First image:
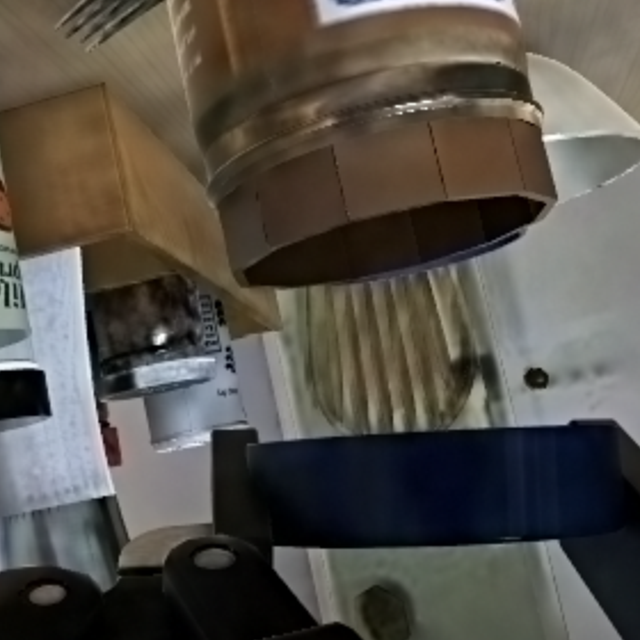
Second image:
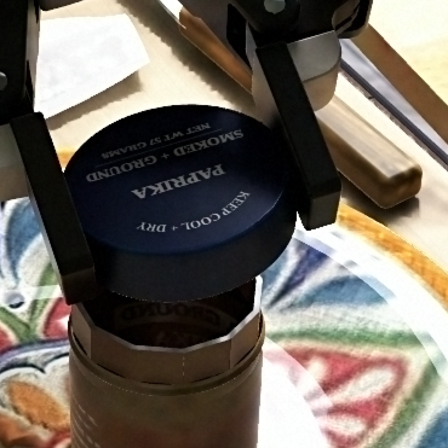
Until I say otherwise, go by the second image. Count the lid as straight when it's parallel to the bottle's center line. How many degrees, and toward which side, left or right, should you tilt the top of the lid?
8 degrees, right
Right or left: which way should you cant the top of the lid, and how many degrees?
Right, 8 degrees
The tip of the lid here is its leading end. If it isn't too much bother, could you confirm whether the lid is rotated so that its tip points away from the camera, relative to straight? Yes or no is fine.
Yes
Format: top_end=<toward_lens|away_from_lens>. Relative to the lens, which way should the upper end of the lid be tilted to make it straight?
top_end=away_from_lens
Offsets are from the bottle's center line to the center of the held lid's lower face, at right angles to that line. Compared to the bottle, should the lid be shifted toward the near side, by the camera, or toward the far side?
Toward the far side, 7.0 mm.
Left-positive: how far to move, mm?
2.8 mm
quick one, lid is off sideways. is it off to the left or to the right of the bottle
to the right
